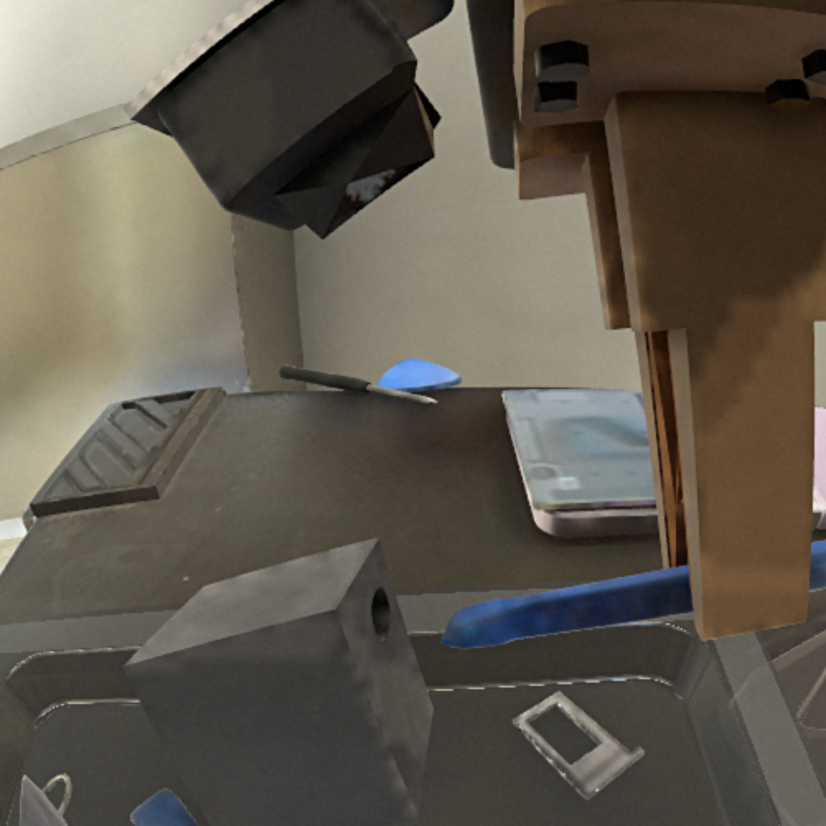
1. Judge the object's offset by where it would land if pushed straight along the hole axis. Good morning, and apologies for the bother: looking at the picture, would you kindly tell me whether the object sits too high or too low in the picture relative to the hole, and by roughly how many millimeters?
Too low, by 4.0 mm
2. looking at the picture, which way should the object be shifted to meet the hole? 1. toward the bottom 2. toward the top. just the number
2
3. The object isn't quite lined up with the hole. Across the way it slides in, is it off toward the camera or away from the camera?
away
